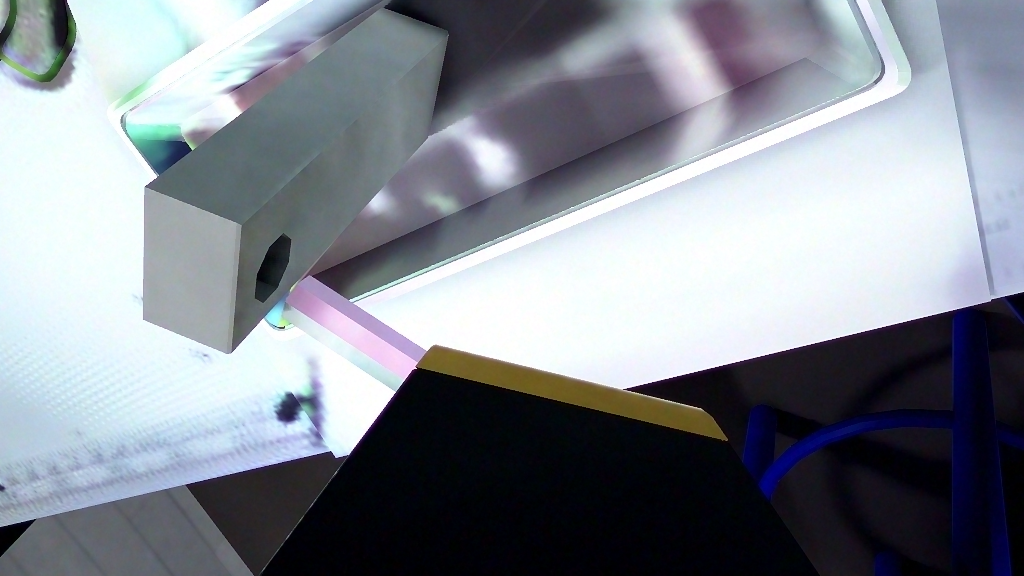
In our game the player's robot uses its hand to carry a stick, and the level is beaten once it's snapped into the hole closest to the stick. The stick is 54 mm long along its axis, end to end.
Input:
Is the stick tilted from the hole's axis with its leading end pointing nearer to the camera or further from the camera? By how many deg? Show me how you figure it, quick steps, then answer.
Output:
If it were straight, the stick would be seen about 72° from end-on
It's seen about 70° from end-on
Its rear end leans 72 - 70 = 2° nearer to the camera, so its leading end points further from the camera
So: Further, 2°

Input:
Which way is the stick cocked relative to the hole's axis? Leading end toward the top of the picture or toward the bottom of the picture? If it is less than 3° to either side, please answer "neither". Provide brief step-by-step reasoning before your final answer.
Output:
Leading end at x=298, y=297
20 mm back along its center line: x=408, y=369
If it were straight, that would be at x=421, y=346
The difference has a component of 25.8 px toward the bottom of the picture
At about 6.89 px/mm, that's 25.8 / 6.89 = 3.7 mm
Its rear end leans asin(3.7 / 20) = 11° that way, so its leading end points toward the top of the picture
So: Up

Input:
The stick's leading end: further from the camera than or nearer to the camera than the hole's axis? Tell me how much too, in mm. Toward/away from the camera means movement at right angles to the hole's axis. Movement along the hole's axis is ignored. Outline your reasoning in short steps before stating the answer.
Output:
Leading end at x=298, y=297, hole at x=273, y=268
Gap along the axis ≈ 4.0 mm
Pushed straight in, it lands at x=274, y=288
Its miss has a component of 8.7 px further from the camera
Scale that way ≈ 2.29 px/mm
Offset = 8.7 / 2.29 = 3.8 mm
So: Further, 3.8 mm

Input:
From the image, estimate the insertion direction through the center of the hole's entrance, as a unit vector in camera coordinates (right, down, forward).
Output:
[-0.93, -0.36, 0.12]

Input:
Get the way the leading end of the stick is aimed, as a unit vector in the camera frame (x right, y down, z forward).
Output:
[-0.84, -0.52, 0.18]

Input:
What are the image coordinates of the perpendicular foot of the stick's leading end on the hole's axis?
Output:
x=297, y=277
